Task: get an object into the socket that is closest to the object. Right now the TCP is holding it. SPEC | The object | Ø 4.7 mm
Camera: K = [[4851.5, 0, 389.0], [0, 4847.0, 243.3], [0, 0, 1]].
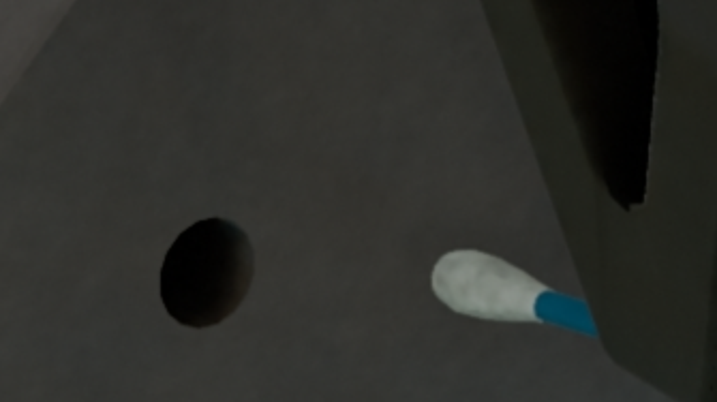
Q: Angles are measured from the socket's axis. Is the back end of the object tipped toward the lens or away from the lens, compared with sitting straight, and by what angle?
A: Toward the lens, 10°

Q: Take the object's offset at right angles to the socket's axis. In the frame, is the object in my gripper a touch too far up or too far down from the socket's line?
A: up

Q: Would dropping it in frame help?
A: Yes

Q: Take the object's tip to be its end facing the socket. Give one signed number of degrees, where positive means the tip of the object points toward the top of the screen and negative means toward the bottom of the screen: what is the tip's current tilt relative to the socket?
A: -3

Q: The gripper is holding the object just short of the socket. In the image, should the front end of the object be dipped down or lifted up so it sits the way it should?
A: up
